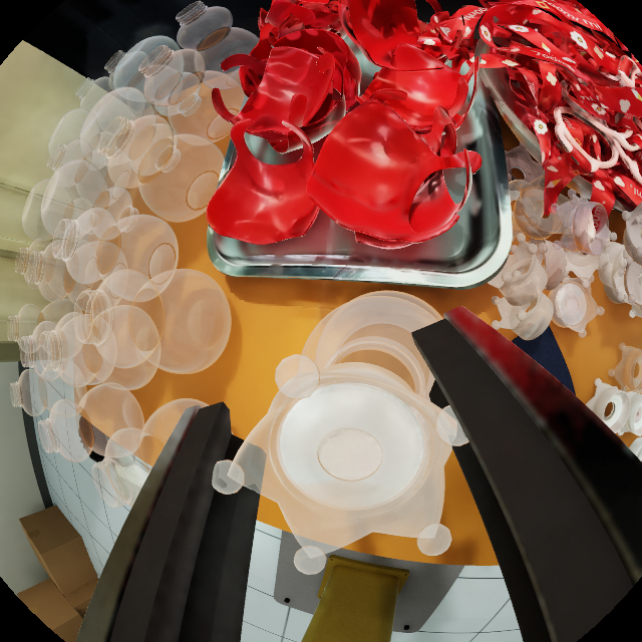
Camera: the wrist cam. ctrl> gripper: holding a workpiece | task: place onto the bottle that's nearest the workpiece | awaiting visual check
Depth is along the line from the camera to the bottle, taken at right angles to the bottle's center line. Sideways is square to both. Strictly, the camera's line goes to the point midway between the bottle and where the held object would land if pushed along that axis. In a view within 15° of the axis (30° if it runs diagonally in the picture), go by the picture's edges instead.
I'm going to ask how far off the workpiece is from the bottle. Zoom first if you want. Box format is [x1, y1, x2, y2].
[230, 300, 490, 560]
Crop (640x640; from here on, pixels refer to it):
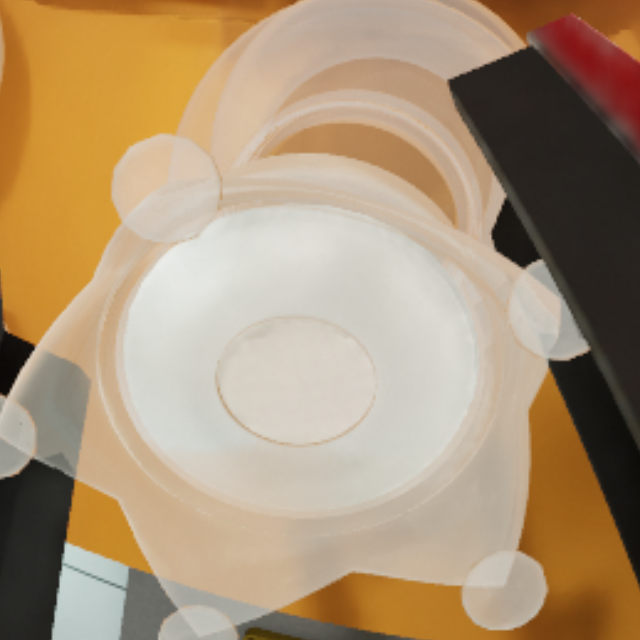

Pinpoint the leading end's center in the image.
(307, 319)

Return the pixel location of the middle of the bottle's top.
(339, 242)

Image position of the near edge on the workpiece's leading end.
(385, 169)

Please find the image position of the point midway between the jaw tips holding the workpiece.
(242, 248)

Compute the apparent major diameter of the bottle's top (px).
264

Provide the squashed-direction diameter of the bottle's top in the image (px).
256

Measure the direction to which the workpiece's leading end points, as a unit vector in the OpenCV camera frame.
[0.18, -0.06, 0.98]

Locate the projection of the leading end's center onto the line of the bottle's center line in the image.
(318, 281)

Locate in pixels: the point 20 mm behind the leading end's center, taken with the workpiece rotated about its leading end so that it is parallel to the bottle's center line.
(266, 395)

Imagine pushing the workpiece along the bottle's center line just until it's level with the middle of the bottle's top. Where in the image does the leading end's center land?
(330, 274)

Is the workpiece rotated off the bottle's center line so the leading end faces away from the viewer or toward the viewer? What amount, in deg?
2° toward

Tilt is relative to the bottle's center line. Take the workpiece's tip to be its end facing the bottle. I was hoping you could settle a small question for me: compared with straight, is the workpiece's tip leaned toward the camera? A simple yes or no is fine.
Yes

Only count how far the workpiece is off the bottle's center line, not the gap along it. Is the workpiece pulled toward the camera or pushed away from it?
pushed

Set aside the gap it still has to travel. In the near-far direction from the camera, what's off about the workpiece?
It's too far from the camera.

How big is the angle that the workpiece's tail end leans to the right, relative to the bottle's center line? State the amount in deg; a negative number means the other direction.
8

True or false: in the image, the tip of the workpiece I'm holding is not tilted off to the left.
False
